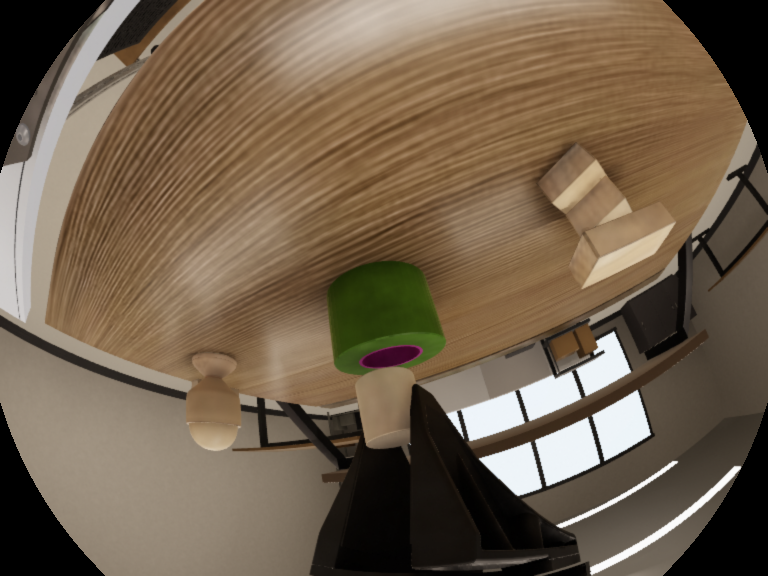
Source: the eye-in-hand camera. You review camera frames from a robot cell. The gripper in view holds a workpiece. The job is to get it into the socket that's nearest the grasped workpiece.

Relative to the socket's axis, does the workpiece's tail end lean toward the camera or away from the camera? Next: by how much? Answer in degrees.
Toward, 13 degrees
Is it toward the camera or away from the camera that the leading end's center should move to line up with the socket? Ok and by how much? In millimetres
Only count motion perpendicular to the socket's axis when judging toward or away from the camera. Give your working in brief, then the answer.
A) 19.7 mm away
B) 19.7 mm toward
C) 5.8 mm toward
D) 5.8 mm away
Leading end at (384, 381), socket at (391, 357)
Gap along the axis ≈ 13.1 mm
Pushed straight in, it lands at (379, 356)
Its miss has a component of 3.4 px toward the camera
Scale that way ≈ 0.59 px/mm
Offset = 3.4 / 0.59 = 5.8 mm
Final answer: D
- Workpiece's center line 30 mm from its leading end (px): (398, 438)
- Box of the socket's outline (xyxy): [362, 346, 419, 367]
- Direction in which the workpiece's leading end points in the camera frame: [-0.21, -0.68, 0.70]
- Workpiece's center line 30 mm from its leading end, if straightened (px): (397, 441)
